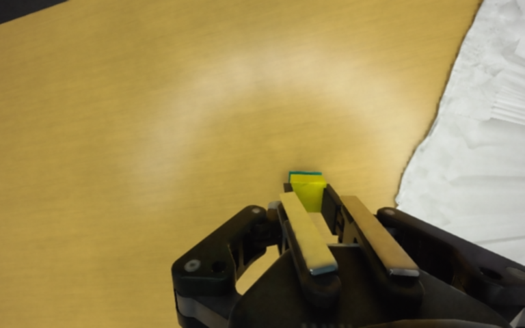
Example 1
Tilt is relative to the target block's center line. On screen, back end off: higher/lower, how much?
Lower, 22.5°

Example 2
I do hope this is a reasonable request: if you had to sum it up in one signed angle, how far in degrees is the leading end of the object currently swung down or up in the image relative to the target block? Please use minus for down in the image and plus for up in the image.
+22.5°

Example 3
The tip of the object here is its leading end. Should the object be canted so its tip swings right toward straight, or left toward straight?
Right
